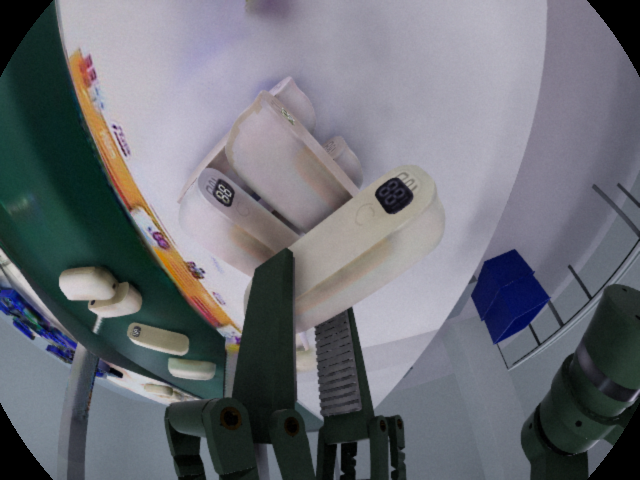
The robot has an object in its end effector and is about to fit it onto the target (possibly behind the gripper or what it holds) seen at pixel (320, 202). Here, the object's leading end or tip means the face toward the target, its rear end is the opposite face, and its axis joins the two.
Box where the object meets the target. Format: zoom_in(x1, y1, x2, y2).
zoom_in(180, 70, 490, 380)
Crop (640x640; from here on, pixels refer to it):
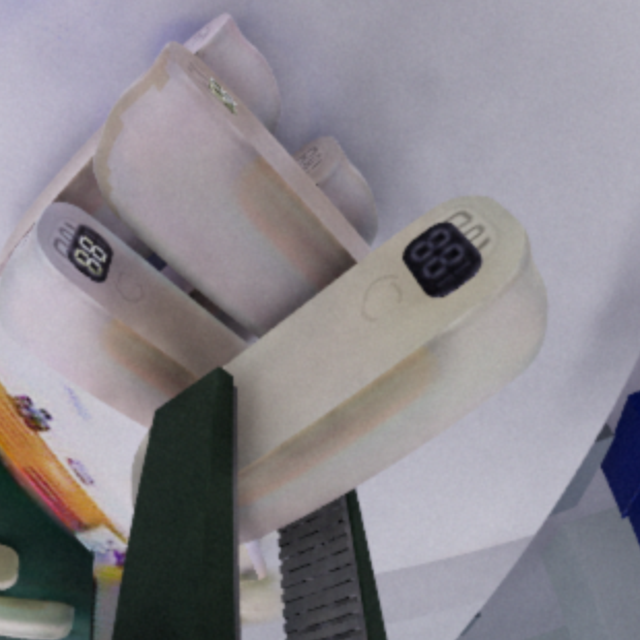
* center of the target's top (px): (290, 272)
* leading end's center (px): (315, 350)
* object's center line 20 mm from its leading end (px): (335, 407)
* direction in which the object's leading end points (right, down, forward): [-0.19, -0.65, 0.74]
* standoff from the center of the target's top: 7.3 mm
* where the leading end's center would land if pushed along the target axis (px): (310, 331)
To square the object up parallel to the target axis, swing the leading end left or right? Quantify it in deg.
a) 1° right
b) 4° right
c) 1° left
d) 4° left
b
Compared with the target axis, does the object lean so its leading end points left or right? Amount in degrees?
4° left
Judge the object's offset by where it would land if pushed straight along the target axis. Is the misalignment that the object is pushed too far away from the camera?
Yes
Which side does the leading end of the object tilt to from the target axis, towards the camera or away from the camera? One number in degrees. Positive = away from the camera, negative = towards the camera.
1
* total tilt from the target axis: 4°
